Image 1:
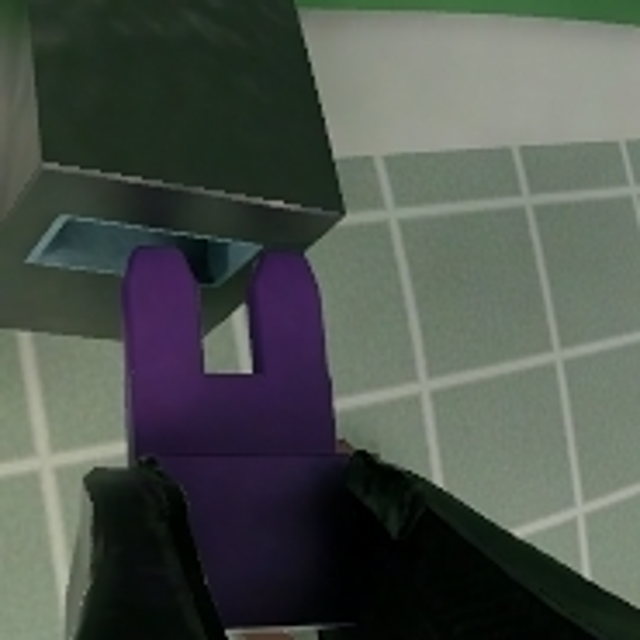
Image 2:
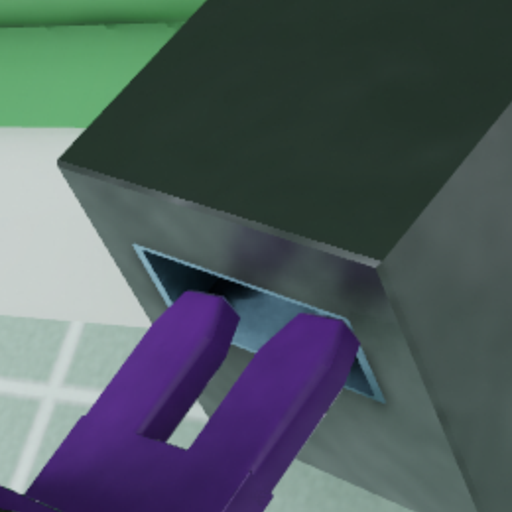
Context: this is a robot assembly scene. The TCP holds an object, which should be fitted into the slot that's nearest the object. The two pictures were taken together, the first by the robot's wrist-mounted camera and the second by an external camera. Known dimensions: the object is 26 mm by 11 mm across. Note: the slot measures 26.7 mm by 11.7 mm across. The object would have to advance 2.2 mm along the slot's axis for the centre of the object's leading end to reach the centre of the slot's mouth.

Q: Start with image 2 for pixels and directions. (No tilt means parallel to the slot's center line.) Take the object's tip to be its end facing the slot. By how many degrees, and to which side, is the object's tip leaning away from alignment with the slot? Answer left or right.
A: 4 degrees, left

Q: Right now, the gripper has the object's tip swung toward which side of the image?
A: Left

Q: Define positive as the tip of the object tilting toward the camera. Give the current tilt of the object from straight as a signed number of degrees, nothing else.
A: 4

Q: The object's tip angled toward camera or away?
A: toward

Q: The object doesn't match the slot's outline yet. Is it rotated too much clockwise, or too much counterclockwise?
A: It's rotated too much counterclockwise.

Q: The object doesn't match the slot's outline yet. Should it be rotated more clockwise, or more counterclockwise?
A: It should be rotated more clockwise.

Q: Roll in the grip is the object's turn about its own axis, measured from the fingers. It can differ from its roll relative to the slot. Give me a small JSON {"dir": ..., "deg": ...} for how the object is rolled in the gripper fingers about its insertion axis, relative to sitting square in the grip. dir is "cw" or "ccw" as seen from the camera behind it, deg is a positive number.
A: {"dir": "ccw", "deg": 2}

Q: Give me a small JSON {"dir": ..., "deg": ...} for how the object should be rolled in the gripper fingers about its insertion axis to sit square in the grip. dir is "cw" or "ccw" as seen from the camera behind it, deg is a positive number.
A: {"dir": "cw", "deg": 2}

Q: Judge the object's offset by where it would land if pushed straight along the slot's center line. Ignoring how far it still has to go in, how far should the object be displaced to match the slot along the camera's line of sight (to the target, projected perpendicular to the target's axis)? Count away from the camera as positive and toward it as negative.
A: +9.7 mm

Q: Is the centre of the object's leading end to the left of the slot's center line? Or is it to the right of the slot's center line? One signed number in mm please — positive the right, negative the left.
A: 0.7

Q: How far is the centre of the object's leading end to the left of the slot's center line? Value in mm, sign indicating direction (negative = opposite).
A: -0.7
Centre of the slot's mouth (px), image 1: (145, 253)
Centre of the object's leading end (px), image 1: (218, 252)
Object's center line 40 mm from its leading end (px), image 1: (239, 571)
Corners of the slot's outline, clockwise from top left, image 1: (67, 218), (254, 246), (212, 284), (34, 261)
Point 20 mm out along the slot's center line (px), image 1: (159, 398)
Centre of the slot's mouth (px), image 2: (255, 321)
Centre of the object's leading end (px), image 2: (271, 312)
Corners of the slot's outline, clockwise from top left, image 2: (141, 249), (339, 319), (375, 397), (183, 322)
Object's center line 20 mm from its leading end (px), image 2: (150, 483)
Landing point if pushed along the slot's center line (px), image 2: (285, 295)
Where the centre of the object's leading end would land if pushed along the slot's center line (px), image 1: (216, 236)
